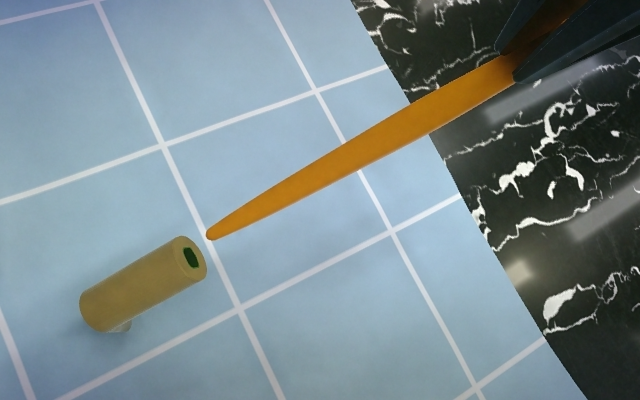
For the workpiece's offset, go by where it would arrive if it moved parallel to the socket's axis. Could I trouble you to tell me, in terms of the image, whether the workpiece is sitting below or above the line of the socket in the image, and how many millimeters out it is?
Above, 3.1 mm
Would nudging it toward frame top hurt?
Yes
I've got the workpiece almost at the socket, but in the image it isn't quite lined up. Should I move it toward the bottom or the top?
bottom
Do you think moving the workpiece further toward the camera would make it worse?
Yes
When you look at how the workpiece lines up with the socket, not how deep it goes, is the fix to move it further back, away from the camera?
Yes
